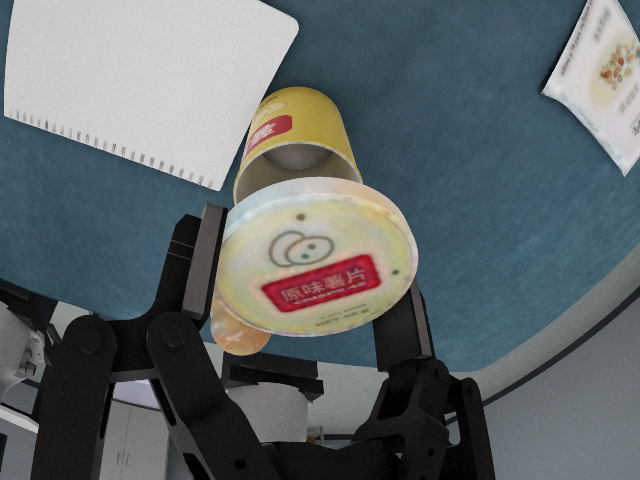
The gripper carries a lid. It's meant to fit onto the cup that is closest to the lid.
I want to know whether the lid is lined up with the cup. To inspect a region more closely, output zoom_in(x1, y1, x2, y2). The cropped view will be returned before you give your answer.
zoom_in(140, 0, 500, 360)
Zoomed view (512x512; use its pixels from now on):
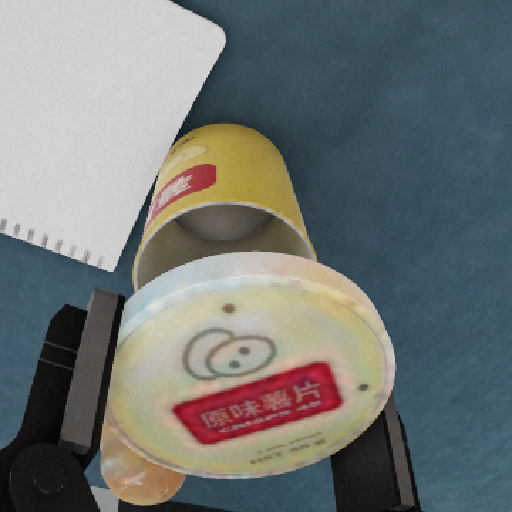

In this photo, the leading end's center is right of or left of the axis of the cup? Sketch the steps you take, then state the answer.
Leading end at (245, 374), cup at (225, 283)
Gap along the axis ≈ 57.1 mm
Pushed straight on, it lands at (237, 248)
Its miss has a component of 12.9 px right
Scale that way ≈ 2.88 px/mm
Offset = 12.9 / 2.88 = 4.5 mm
Final answer: right

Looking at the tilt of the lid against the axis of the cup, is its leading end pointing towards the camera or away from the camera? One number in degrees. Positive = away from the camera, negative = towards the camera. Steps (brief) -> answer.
Leading end at (245, 374)
10 mm back along its center line: (249, 406)
If it were straight, that would be at (248, 406)
The difference has a component of 0.6 px towards the camera
At about 2.64 px/mm, that's 0.6 / 2.64 = 0.2 mm
Its rear end leans asin(0.2 / 10) = 1° that way, so its leading end points away from the camera
Final answer: 1

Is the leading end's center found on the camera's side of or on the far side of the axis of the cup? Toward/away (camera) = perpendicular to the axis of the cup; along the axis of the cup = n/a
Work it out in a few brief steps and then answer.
Leading end at (245, 374), cup at (225, 283)
Gap along the axis ≈ 57.1 mm
Pushed straight on, it lands at (237, 248)
Its miss has a component of 35.1 px towards the camera
Scale that way ≈ 2.35 px/mm
Offset = 35.1 / 2.35 = 14.9 mm
Final answer: camera's side

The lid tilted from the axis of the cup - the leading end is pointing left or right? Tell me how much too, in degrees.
2 deg left

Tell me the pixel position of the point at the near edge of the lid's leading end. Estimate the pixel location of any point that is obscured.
(241, 251)

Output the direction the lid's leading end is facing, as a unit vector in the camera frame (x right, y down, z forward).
[-0.10, -0.68, 0.73]

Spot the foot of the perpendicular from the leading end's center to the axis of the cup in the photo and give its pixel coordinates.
(230, 412)

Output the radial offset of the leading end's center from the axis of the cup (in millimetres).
15.6
